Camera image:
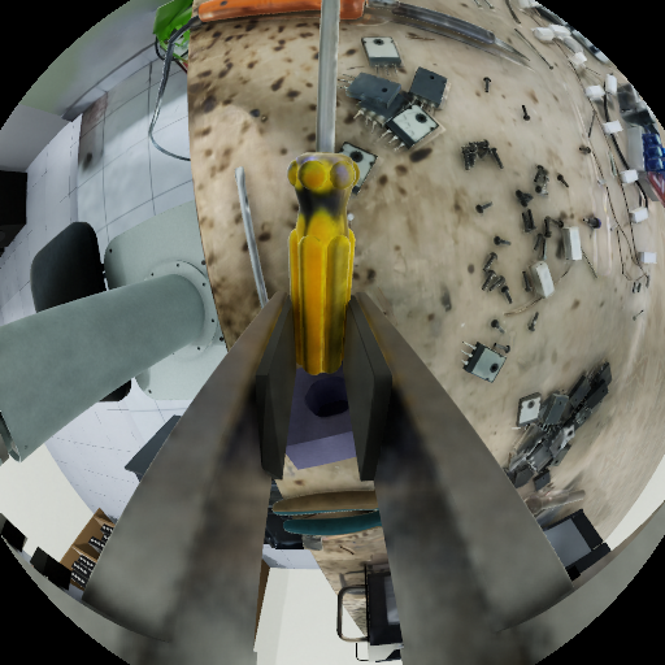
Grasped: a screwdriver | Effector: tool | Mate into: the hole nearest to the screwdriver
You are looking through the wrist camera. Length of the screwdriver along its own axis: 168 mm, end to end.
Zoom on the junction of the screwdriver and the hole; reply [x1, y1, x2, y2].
[110, 160, 490, 540]
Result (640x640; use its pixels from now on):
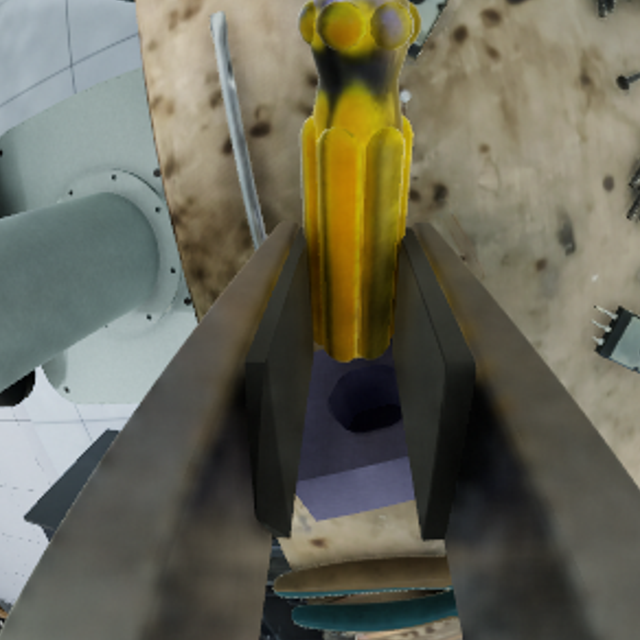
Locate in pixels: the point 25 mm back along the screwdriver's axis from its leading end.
(354, 243)
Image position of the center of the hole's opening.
(369, 396)
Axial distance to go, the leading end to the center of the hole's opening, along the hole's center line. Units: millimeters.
10.8 mm
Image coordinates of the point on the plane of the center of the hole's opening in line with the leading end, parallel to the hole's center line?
(363, 371)
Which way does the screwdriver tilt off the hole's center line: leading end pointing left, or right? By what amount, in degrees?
left, 13°
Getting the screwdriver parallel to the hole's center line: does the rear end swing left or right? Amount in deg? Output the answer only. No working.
left, 13°
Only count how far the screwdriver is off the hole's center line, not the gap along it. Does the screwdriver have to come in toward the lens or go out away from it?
in
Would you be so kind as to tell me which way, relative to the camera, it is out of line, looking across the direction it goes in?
Away from the camera
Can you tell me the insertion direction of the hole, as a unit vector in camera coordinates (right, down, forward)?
[0.19, 0.78, 0.60]
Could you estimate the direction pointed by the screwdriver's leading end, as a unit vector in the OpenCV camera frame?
[-0.04, 0.79, 0.61]
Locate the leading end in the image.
(353, 340)
